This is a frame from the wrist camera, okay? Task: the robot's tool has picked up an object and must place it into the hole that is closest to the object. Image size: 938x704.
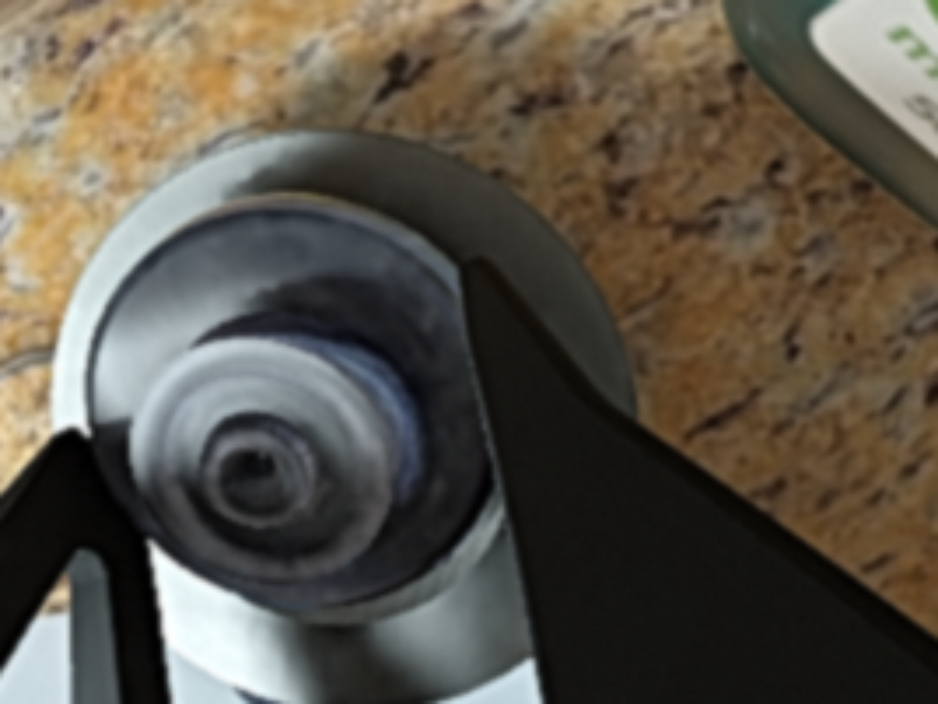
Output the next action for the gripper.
Tilt the object's rear end 4 degrees left and 8 degrees up in the image, pivoting on its leading end. Move the object 7.1 mm down in the image. Then slide it straight in.

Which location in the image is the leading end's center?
[295, 407]

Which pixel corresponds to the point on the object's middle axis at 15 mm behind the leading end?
[261, 461]

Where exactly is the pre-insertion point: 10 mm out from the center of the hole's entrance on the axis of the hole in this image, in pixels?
[292, 471]

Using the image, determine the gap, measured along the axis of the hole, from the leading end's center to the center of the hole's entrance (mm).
7.9 mm

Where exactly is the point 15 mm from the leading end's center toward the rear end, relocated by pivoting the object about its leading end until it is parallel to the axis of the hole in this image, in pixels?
[250, 439]

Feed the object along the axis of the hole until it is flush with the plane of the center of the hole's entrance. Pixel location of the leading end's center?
[313, 393]

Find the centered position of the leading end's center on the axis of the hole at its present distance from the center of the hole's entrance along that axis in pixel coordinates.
[297, 465]

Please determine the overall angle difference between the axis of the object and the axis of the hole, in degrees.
9 degrees
